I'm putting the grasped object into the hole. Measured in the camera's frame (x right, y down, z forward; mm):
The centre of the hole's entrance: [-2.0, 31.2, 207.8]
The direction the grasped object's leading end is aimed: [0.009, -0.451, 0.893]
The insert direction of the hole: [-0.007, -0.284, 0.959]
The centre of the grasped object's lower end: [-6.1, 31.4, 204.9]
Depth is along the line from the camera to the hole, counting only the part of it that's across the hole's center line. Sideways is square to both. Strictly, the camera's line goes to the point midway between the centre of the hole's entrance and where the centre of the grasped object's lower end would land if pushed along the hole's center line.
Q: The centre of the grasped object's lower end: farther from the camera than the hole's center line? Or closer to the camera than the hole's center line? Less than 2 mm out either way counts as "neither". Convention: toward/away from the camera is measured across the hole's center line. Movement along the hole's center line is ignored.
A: neither
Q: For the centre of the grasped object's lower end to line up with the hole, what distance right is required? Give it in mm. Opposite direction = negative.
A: 4.2
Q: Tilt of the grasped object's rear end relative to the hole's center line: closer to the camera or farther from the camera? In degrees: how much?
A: Farther, 10°
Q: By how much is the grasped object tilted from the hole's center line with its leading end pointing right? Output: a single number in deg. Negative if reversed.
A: 1
